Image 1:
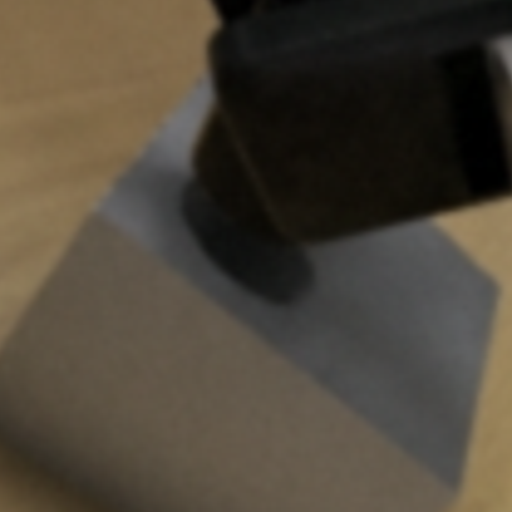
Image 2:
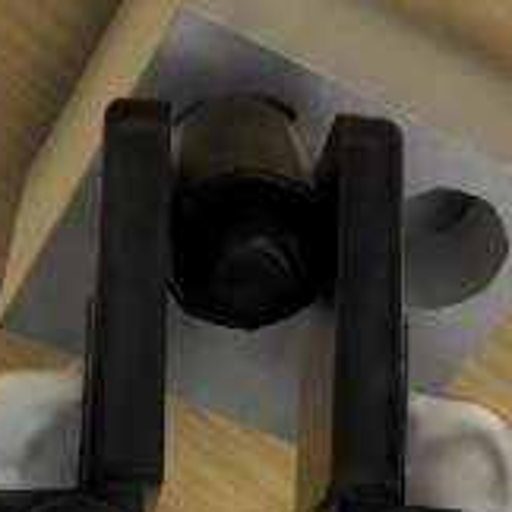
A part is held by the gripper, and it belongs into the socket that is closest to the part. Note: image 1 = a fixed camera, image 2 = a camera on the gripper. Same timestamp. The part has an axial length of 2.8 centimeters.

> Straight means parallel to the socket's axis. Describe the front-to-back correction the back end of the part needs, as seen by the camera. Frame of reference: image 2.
Leaning away from the camera

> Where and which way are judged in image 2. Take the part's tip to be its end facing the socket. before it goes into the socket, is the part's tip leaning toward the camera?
no

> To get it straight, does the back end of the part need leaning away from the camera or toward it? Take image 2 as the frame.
Away from the camera

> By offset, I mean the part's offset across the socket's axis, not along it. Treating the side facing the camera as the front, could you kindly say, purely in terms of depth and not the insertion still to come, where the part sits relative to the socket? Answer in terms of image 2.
In front of it

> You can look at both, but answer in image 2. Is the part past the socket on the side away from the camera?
No
